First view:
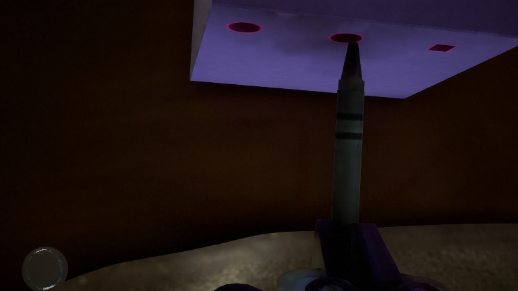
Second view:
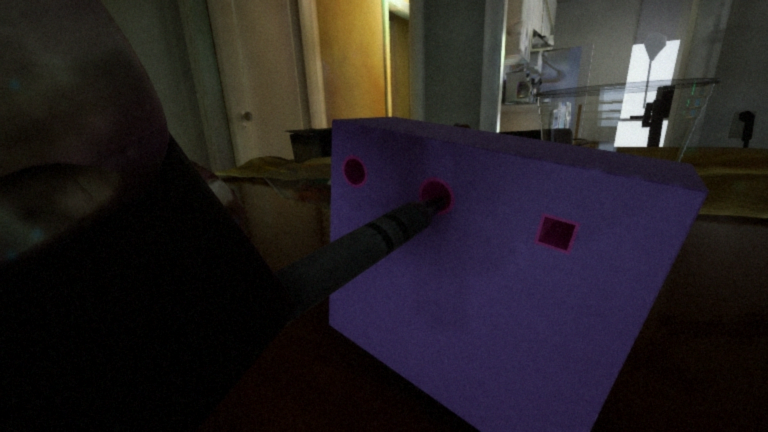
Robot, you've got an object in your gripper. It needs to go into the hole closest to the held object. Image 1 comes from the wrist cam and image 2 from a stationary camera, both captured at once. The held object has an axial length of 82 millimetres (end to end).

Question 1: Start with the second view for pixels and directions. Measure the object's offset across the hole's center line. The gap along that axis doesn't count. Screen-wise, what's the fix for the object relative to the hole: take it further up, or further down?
Take it further up on the screen.
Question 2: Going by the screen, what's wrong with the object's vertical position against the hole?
It's low
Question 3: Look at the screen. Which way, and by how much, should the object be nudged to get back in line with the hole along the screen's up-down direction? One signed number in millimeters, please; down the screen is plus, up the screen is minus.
-1.6 mm
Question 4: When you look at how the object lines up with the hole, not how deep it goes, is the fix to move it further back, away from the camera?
Yes
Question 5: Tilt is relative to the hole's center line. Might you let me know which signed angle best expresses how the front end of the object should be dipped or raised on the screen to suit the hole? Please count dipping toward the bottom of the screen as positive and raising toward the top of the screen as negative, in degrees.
+4°
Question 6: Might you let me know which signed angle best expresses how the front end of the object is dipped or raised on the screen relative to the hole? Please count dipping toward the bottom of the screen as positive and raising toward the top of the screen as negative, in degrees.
-4°
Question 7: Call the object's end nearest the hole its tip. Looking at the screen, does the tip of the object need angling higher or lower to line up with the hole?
Lower
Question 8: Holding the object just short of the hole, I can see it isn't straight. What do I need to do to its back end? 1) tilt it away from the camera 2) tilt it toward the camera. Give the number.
2
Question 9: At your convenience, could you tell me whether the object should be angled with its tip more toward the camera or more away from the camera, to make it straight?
Away
